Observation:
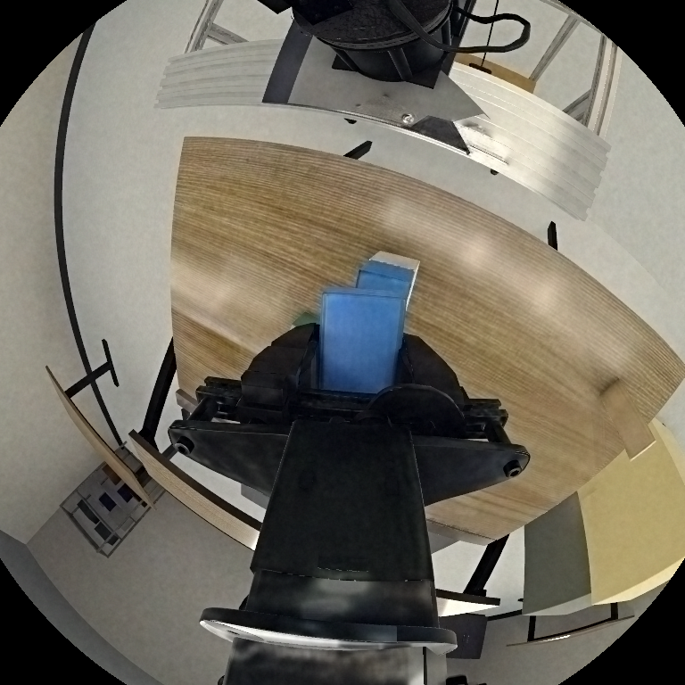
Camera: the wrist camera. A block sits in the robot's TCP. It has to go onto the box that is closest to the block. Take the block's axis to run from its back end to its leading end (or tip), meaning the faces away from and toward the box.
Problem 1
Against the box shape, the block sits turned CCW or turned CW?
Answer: CCW

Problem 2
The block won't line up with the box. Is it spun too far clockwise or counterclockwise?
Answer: It's spun 9° too far counterclockwise.

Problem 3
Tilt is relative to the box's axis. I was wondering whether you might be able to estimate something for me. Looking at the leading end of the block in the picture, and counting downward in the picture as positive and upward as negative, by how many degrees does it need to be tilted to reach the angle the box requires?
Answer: -12°

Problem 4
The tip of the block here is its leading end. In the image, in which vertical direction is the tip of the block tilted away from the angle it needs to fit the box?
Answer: Down

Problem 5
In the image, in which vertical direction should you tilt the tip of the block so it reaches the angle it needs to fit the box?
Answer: Up

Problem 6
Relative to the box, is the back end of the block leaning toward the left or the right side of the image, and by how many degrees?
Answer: Toward the right side, 17 degrees

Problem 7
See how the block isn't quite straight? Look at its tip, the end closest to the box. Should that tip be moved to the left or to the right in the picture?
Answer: Right

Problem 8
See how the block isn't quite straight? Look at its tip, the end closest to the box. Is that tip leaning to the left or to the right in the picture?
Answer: Left
